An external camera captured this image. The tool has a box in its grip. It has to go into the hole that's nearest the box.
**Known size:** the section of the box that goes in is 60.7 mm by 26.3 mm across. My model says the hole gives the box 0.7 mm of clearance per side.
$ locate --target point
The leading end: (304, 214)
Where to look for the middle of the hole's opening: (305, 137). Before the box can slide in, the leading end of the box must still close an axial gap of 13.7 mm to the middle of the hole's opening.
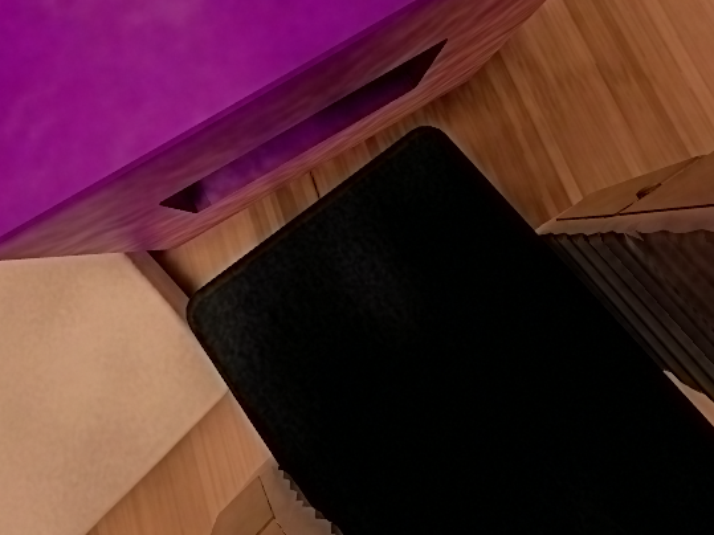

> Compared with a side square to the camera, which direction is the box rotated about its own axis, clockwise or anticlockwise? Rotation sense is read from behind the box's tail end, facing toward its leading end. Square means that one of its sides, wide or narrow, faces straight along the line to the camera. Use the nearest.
Clockwise
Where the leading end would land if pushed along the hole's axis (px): (273, 160)
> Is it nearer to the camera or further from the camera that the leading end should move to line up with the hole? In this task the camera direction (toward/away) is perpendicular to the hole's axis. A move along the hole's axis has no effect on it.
Nearer
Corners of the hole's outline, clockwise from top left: (156, 204), (450, 36), (415, 88), (197, 213)
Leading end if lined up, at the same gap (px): (339, 192)
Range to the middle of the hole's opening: 9.1 cm
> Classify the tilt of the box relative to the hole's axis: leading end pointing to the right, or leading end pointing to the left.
Left
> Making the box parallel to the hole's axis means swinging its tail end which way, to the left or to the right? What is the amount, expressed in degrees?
Left, 8°
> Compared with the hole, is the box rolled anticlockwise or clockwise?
Clockwise
